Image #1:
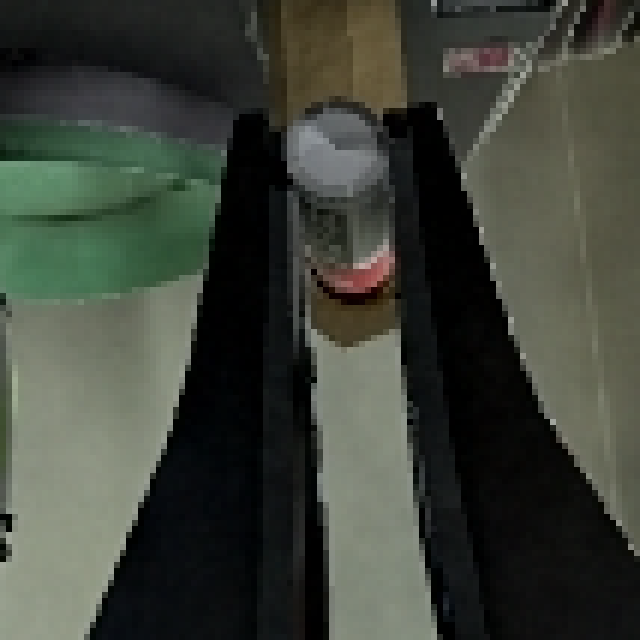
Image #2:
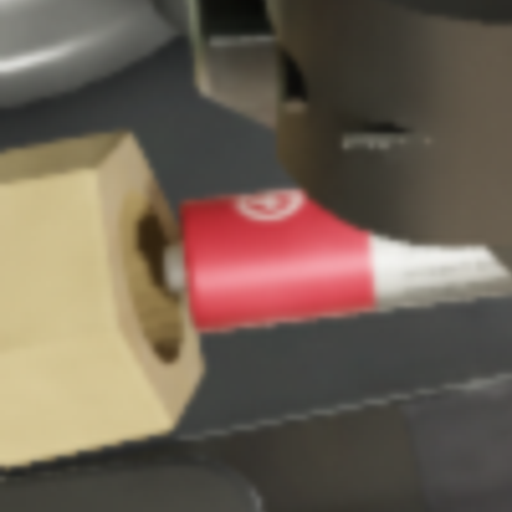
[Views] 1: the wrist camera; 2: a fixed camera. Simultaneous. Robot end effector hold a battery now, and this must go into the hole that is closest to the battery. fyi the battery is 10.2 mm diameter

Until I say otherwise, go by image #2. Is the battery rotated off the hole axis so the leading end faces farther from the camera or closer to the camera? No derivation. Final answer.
closer
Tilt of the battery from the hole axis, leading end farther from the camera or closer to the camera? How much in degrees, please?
closer, 12.3 degrees
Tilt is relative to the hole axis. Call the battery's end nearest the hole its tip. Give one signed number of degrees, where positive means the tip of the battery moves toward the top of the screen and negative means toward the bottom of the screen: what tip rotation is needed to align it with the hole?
-5.7
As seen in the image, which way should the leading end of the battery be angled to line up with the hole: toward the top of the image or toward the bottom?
bottom
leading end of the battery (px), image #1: (352, 256)
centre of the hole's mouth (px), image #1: (357, 258)
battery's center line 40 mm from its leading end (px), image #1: (338, 161)
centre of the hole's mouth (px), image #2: (152, 276)
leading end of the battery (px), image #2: (165, 270)
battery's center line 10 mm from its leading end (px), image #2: (313, 253)
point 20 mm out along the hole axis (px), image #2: (435, 219)
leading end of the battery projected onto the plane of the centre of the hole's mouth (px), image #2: (153, 272)
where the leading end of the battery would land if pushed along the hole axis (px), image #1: (352, 256)
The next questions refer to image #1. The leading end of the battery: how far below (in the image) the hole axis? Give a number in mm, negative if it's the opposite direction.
0
